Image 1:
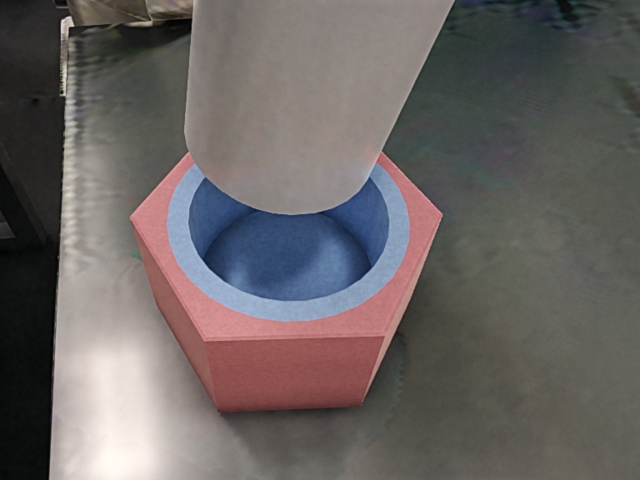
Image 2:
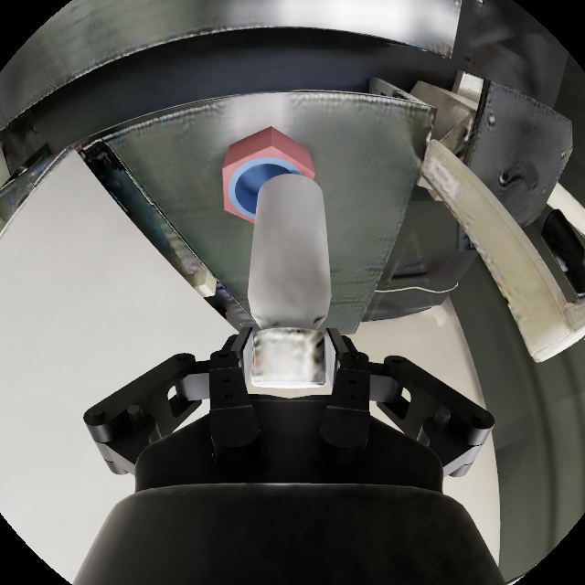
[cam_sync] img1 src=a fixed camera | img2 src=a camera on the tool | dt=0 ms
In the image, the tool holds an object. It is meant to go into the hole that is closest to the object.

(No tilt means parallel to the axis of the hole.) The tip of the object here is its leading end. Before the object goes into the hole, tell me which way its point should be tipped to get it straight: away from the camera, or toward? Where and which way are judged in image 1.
Toward
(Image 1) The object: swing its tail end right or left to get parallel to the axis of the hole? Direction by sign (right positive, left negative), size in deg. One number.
-9.7
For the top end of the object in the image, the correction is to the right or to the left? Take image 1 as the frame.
left
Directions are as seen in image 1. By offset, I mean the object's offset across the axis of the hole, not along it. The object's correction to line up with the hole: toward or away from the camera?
Toward
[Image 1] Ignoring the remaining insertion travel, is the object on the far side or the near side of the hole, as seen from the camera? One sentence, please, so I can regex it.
It is on the far side.
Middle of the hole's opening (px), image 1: [290, 214]
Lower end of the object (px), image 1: [280, 143]
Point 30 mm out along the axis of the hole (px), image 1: [293, 135]
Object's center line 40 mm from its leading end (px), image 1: [311, 26]
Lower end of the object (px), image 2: [290, 196]
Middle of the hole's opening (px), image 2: [267, 191]
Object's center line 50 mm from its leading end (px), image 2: [290, 244]
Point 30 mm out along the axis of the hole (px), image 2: [267, 213]
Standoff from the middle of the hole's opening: 8 mm
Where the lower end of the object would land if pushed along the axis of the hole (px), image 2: [289, 190]
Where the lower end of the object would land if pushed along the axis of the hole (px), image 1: [279, 163]
